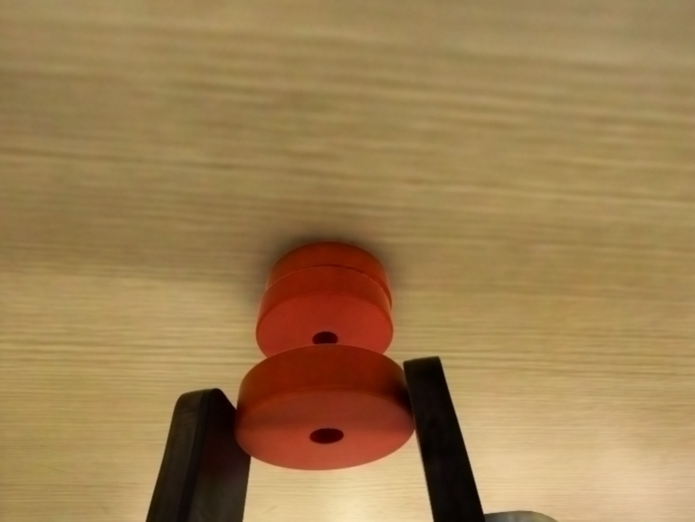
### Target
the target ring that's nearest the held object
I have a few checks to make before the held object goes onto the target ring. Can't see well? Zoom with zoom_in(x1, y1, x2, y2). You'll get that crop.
zoom_in(150, 100, 510, 460)
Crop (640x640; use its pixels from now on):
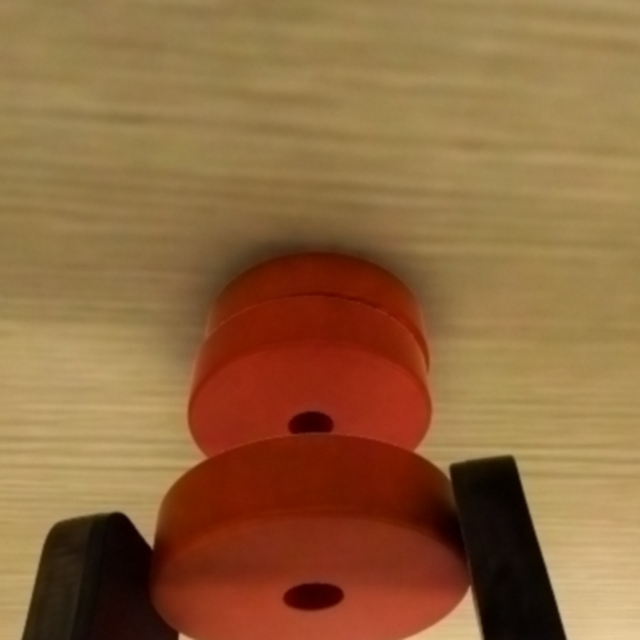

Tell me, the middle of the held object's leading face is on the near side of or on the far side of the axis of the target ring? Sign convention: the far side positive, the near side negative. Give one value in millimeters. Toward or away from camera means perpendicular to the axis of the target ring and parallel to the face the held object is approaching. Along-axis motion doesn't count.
-9.3

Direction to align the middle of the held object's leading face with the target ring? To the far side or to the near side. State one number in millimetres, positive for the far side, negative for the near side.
9.3

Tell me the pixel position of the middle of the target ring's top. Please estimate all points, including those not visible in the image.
[311, 426]

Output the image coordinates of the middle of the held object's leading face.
[310, 518]

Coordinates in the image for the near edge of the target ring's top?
[309, 342]

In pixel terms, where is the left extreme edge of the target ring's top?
[186, 429]

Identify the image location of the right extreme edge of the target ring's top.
[433, 422]

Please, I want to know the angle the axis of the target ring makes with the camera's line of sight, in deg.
54 degrees

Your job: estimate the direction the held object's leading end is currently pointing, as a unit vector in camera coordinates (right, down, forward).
[-0.06, -0.69, 0.72]

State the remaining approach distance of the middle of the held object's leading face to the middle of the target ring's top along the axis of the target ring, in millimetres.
20.6 mm

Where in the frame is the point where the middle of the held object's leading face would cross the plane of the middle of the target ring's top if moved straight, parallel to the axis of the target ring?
[308, 386]

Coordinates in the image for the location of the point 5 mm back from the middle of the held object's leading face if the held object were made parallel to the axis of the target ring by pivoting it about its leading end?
[311, 557]
